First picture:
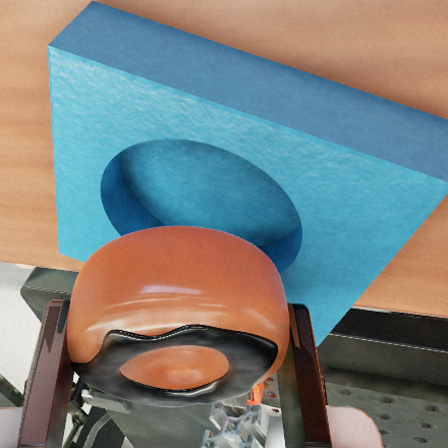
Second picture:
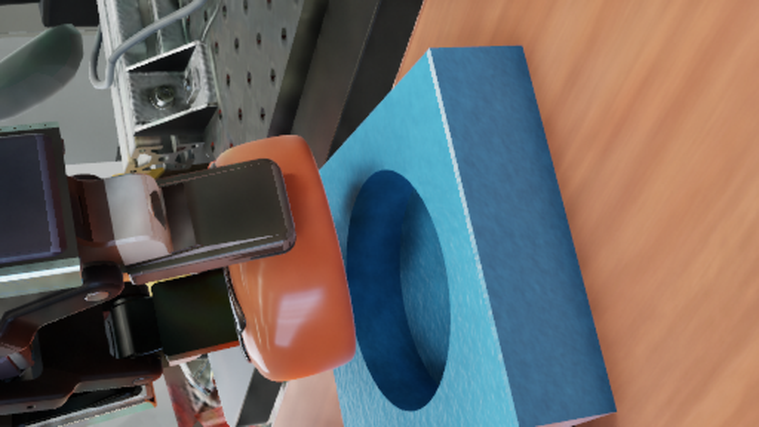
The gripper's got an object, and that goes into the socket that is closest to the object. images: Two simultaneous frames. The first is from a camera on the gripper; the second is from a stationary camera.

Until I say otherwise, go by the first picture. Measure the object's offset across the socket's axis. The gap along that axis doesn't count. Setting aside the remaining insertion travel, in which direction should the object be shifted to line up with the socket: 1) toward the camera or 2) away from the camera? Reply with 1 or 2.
1
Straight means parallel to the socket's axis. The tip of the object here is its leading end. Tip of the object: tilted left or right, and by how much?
Left by 17°
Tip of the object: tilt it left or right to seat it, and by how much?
Right by 17°
